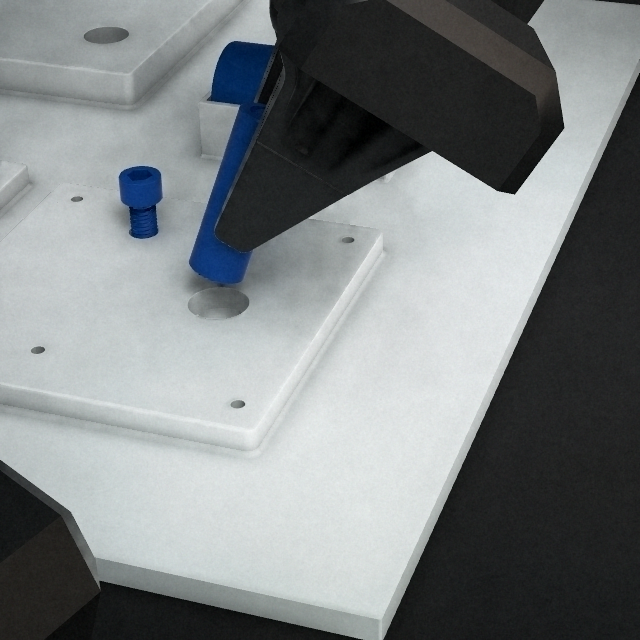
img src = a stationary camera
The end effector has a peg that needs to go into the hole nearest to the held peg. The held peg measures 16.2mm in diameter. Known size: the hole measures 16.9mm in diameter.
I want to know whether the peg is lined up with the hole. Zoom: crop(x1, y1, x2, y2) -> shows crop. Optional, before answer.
crop(150, 230, 260, 340)
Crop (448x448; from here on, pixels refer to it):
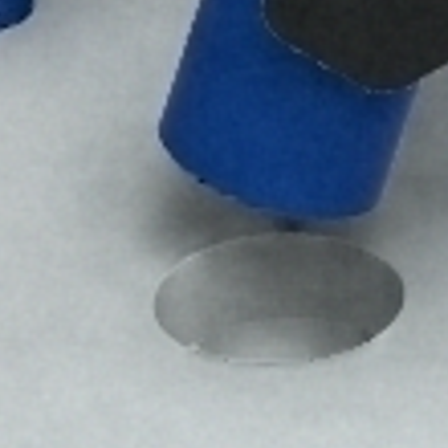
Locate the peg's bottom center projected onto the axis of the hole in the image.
[272, 198]
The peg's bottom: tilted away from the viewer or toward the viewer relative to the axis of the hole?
toward
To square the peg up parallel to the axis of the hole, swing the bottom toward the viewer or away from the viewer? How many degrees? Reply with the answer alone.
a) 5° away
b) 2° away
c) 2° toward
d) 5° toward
a
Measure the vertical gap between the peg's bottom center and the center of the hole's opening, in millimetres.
7.9
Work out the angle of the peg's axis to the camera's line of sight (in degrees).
66
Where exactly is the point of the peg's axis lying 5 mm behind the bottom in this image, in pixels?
[289, 103]
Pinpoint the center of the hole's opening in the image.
[278, 296]
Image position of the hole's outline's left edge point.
[153, 304]
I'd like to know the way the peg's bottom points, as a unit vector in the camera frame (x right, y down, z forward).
[-0.32, 0.86, 0.41]
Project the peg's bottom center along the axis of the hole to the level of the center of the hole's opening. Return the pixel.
[274, 264]
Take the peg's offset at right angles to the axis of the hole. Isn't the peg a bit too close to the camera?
No
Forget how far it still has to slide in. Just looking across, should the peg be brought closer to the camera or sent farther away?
closer
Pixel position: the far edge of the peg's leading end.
[262, 116]
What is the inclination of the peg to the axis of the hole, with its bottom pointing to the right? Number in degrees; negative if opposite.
-20
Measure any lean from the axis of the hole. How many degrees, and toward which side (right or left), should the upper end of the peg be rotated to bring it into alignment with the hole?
20° to the left
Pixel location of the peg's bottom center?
[268, 166]
